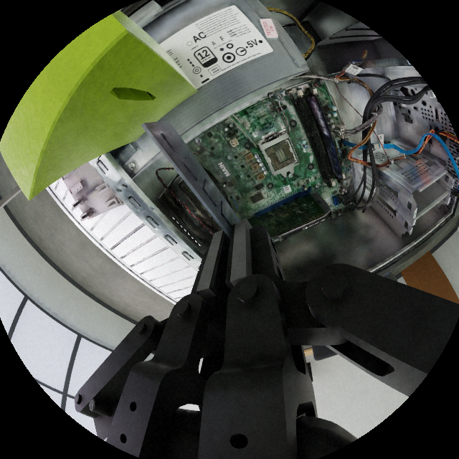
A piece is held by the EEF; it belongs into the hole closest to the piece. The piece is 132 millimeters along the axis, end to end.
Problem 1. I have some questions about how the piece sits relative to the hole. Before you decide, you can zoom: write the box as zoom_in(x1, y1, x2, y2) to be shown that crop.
zoom_in(50, 80, 250, 280)
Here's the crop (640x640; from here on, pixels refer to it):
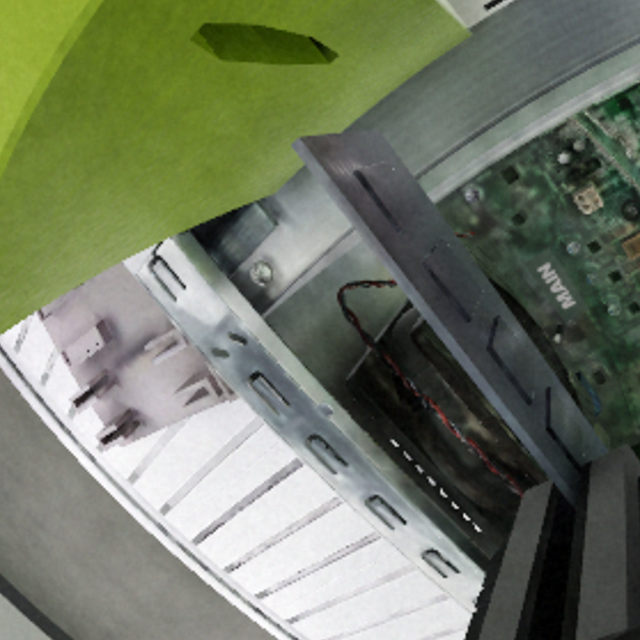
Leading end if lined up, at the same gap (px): (325, 106)
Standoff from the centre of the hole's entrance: 8 mm

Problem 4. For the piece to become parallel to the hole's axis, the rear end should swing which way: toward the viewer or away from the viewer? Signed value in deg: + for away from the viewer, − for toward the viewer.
0
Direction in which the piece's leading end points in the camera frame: [-0.51, -0.67, -0.54]
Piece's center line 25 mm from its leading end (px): (453, 283)
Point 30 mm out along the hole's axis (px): (452, 272)

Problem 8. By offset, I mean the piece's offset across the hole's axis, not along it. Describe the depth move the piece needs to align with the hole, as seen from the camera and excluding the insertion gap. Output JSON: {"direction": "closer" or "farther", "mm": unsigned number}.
{"direction": "closer", "mm": 17}

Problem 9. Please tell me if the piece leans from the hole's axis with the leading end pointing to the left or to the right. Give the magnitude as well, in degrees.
1° right

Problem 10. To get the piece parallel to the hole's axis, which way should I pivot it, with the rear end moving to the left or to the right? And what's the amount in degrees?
1° right
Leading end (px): (342, 135)
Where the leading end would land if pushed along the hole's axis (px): (306, 88)
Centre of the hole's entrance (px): (280, 48)
